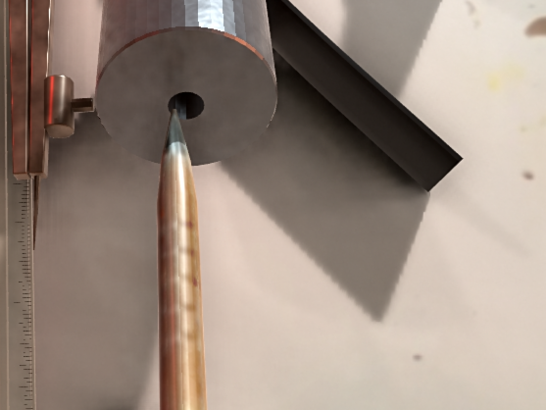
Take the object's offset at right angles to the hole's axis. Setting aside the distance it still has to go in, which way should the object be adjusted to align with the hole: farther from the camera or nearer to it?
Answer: Farther
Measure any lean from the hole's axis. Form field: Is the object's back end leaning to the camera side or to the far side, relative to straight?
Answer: The back end leans 7° to the far side.
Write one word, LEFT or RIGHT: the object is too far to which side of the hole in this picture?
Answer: LEFT
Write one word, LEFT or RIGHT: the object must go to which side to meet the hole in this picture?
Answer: RIGHT
